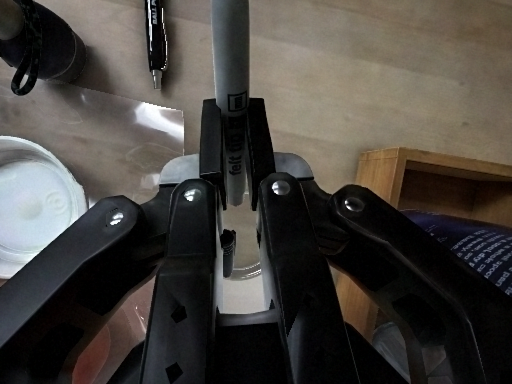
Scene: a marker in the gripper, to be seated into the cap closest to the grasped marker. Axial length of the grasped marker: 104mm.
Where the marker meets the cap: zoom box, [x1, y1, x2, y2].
[160, 130, 300, 270]
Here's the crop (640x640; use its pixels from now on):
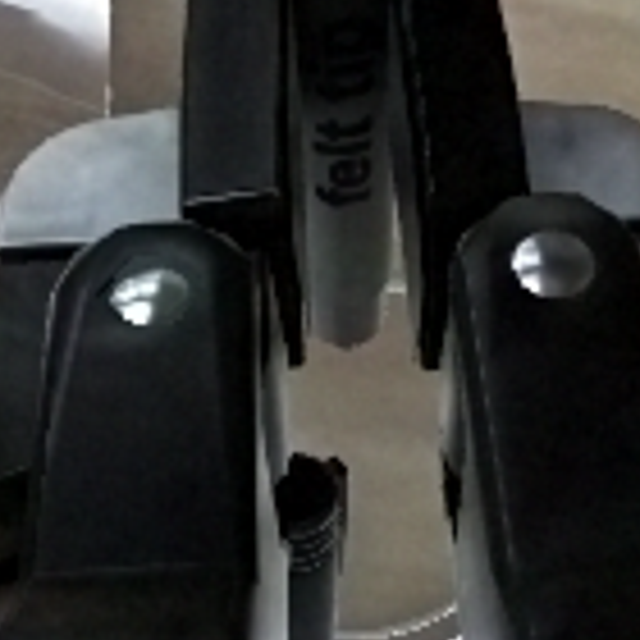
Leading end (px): [347, 347]
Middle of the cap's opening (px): [293, 488]
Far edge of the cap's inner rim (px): [292, 455]
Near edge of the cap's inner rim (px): [294, 523]
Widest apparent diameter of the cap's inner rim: 79 px
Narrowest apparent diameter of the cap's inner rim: 67 px
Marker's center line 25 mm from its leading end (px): [343, 219]
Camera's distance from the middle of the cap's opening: 17.4 cm
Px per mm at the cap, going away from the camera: 6.2
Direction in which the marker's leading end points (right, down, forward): [-0.04, 0.58, 0.81]
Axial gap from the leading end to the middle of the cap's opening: 28 mm
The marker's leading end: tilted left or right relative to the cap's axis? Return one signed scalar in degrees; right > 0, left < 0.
1
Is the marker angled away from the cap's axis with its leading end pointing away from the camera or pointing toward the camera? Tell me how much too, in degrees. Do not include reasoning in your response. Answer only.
7° away
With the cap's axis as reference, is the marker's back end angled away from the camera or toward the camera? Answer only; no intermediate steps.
Toward
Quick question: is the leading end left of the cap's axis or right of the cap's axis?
Right
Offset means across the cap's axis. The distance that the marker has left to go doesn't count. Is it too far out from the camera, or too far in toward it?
Too far out from the camera, 1 mm.
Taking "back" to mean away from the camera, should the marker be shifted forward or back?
forward
